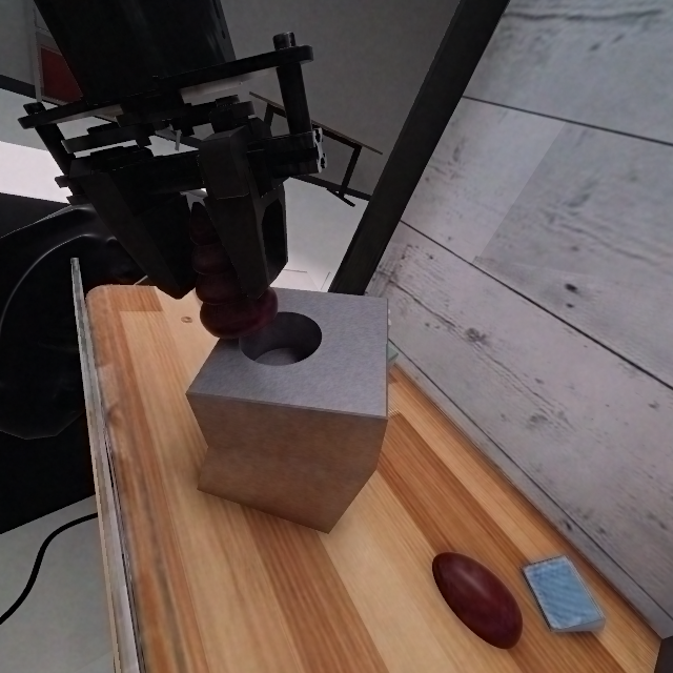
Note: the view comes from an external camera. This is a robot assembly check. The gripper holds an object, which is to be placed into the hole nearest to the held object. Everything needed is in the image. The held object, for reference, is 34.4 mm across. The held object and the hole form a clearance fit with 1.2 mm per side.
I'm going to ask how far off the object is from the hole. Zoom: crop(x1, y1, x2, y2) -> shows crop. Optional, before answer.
crop(90, 140, 330, 380)
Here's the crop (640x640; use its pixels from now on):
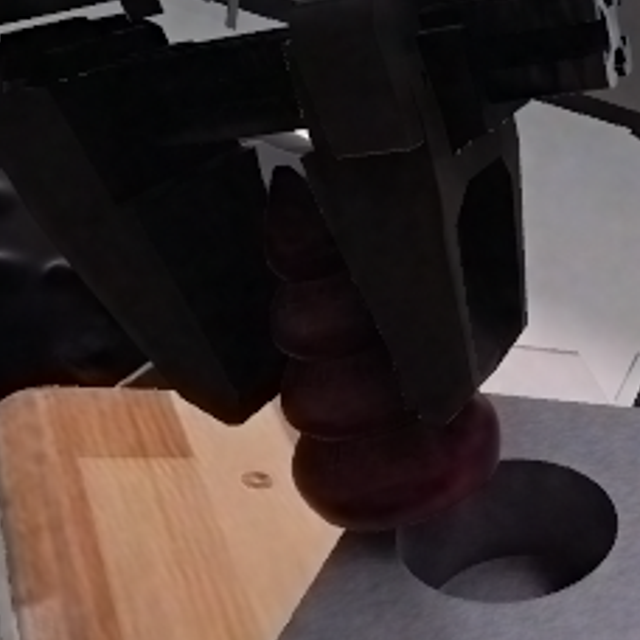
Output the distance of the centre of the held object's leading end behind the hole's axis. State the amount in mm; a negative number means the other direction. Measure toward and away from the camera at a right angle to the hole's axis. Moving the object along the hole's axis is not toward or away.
10.2
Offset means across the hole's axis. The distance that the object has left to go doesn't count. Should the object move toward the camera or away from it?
toward
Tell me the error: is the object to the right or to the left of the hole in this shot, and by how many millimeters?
To the left, 14.6 millimeters
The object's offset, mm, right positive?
-14.6 mm
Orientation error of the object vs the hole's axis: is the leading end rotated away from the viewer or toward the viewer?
toward
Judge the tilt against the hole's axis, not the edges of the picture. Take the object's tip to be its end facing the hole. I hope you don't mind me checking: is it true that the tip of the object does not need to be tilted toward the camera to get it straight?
Yes
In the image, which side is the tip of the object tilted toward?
Right
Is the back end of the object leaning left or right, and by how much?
Left, 11°
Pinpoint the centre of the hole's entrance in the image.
[508, 523]
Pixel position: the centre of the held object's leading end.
[413, 483]
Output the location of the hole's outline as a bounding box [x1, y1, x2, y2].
[396, 459, 617, 602]
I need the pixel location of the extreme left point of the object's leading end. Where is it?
[326, 509]
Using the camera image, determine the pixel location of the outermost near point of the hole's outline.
[525, 600]
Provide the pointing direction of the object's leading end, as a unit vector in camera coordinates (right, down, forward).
[0.18, 0.79, 0.58]
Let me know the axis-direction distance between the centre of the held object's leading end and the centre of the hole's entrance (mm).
3.3 mm
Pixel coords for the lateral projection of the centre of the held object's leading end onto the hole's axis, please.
[507, 509]
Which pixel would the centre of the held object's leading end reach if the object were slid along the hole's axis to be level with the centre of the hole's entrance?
[416, 498]
